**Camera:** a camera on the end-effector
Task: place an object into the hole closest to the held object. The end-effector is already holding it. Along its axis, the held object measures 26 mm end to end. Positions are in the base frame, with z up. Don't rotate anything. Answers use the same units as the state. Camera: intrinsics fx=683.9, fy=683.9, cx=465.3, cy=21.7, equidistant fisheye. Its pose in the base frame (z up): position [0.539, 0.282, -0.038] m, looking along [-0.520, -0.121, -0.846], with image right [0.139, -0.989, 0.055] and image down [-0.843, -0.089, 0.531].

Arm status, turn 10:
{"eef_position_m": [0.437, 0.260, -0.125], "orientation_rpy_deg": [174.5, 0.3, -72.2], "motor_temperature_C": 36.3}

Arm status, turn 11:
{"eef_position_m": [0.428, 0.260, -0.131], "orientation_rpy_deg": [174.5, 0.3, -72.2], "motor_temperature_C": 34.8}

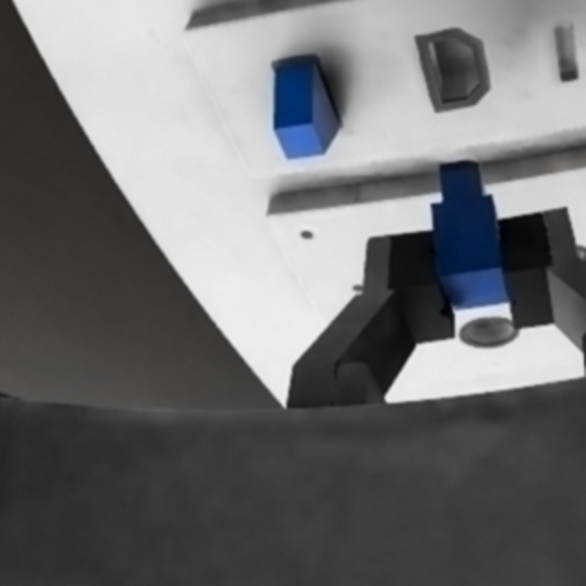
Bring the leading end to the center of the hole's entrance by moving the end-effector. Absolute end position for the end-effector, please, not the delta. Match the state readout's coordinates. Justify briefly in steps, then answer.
Now at [0.428, 0.260, -0.131]
Move by [0.009, 0.002, -0.027]
x: 0.428 + 0.009 = 0.437
y: 0.260 + 0.002 = 0.262
z: -0.131 - 0.027 = -0.158
Answer: [0.437, 0.262, -0.158]
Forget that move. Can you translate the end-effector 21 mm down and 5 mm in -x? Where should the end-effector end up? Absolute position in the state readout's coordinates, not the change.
[0.423, 0.260, -0.152]
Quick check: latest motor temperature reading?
34.8 C
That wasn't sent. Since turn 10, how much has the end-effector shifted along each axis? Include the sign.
[-0.009, 0.000, -0.006]
